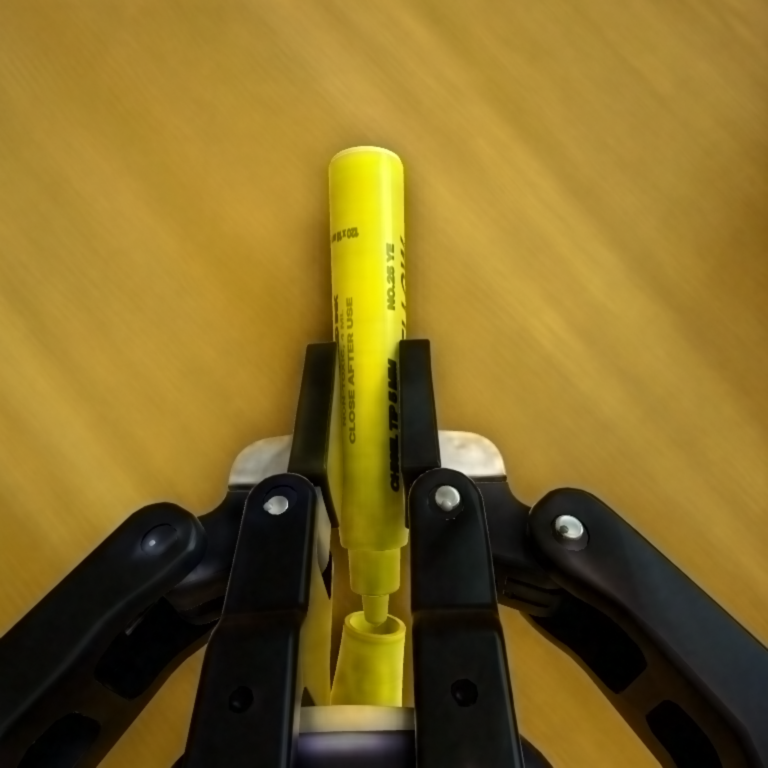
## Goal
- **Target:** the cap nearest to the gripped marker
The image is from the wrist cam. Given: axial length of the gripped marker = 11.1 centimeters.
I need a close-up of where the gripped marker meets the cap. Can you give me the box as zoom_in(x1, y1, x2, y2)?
zoom_in(260, 528, 500, 768)
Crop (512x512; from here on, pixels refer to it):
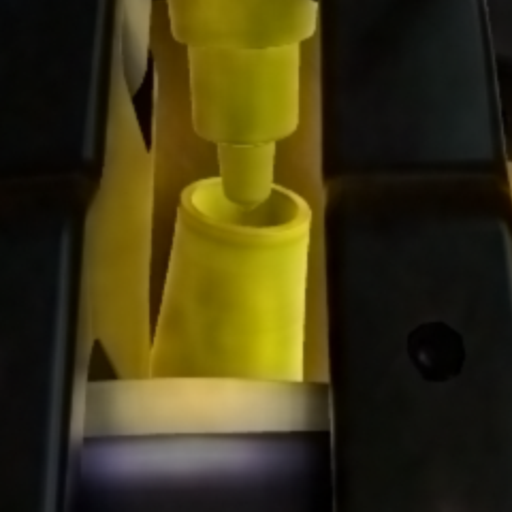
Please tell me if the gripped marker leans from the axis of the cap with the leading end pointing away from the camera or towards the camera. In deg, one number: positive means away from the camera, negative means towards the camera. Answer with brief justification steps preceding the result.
If it were straight, the gripped marker would be seen about 67° from end-on
It's seen about 69° from end-on
Its tail end leans 69 - 67 = 2° away from the camera, so its leading end points towards the camera
=> -2
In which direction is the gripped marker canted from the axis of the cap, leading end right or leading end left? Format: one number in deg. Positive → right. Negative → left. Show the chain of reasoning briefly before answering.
Leading end at [247, 212]
10 mm back along its center line: [245, 118]
If it were straight, that would be at [258, 119]
The difference has a component of 13.1 px left
At about 9.21 px/mm, that's 13.1 / 9.21 = 1.4 mm
Its tail end leans asin(1.4 / 10) = 8° that way, so its leading end points right
=> 8
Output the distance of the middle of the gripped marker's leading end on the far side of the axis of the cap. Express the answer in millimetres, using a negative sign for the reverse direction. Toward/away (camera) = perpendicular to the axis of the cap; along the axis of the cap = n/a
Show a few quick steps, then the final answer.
Leading end at [247, 212], cap at [245, 203]
Gap along the axis ≈ 2.5 mm
Pushed straight in, it lands at [244, 235]
Its miss has a component of 32.5 px towards the camera
Scale that way ≈ 3.83 px/mm
Offset = 32.5 / 3.83 = 8.5 mm
=> -8.5
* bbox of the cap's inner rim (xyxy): [191, 181, 298, 227]
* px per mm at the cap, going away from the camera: 3.6
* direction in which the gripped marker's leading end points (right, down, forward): [0.02, 1.00, -0.07]
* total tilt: 8 degrees
